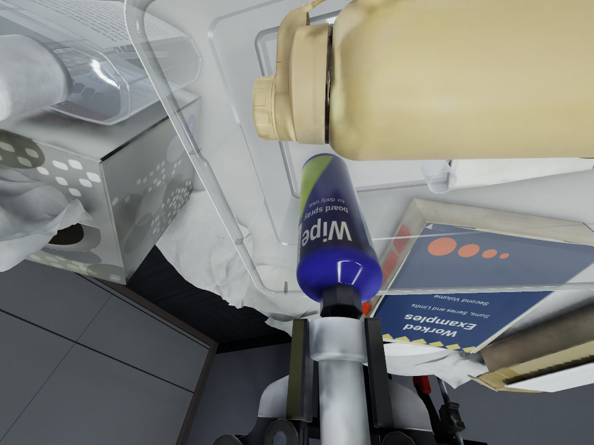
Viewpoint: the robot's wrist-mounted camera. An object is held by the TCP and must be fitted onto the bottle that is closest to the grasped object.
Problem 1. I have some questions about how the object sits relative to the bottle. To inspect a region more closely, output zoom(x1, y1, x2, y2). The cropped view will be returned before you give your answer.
zoom(220, 225, 440, 445)
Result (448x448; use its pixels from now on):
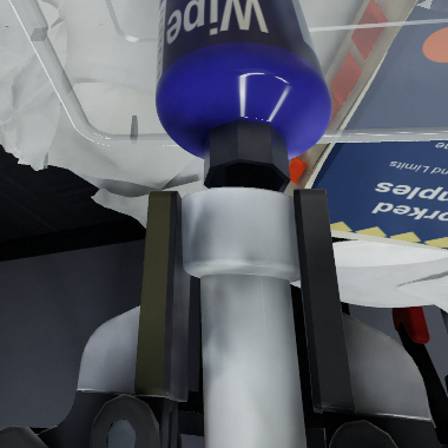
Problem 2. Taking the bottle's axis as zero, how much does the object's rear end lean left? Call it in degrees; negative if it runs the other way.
0
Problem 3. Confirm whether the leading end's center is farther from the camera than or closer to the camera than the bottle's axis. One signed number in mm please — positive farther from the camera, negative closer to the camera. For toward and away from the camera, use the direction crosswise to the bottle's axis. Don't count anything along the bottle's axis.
-7.9
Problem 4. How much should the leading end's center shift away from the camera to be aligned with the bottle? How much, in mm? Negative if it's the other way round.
7.9
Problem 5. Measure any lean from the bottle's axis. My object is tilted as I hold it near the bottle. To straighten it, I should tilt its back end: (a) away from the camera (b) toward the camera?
b
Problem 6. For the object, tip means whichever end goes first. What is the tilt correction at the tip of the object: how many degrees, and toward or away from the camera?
13° away from the camera
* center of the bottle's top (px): (246, 182)
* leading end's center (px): (239, 202)
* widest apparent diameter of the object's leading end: 119 px
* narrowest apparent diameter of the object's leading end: 30 px
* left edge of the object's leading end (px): (181, 201)
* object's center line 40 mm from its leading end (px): (246, 421)
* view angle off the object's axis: 76 degrees
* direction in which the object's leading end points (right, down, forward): [0.06, -0.81, 0.59]
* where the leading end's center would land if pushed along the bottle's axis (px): (238, 166)
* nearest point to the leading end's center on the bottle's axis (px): (247, 218)
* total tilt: 13 degrees
